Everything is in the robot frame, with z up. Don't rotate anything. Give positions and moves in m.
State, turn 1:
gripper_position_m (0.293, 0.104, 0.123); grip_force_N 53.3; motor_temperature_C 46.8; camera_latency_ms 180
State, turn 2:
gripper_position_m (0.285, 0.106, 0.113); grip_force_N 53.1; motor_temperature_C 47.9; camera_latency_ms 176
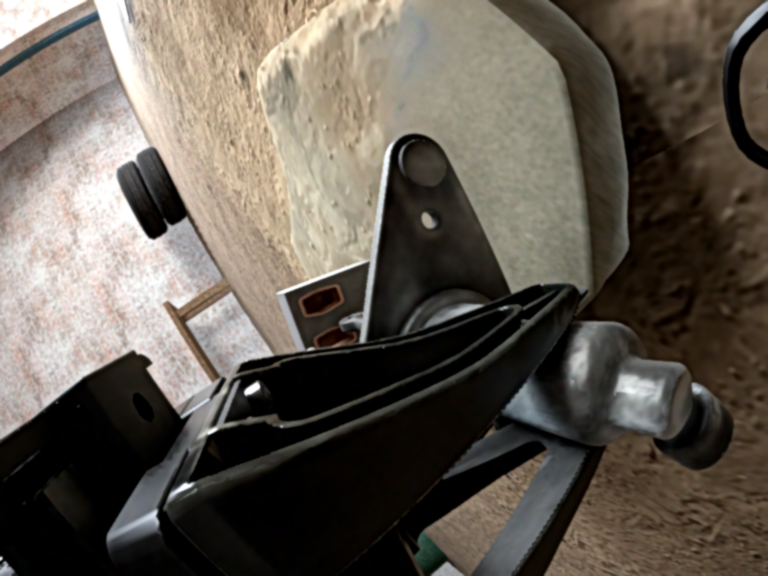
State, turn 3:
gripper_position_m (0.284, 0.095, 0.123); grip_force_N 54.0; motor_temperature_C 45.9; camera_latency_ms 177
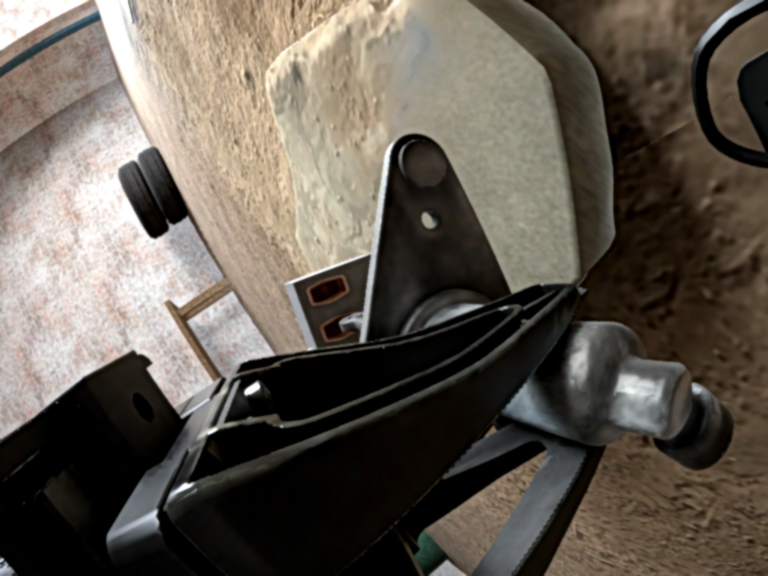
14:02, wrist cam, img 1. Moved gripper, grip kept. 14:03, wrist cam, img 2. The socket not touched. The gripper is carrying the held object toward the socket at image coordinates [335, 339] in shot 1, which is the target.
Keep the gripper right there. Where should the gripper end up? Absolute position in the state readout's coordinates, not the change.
(0.284, 0.095, 0.123)

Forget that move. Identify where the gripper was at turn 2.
(0.285, 0.106, 0.113)
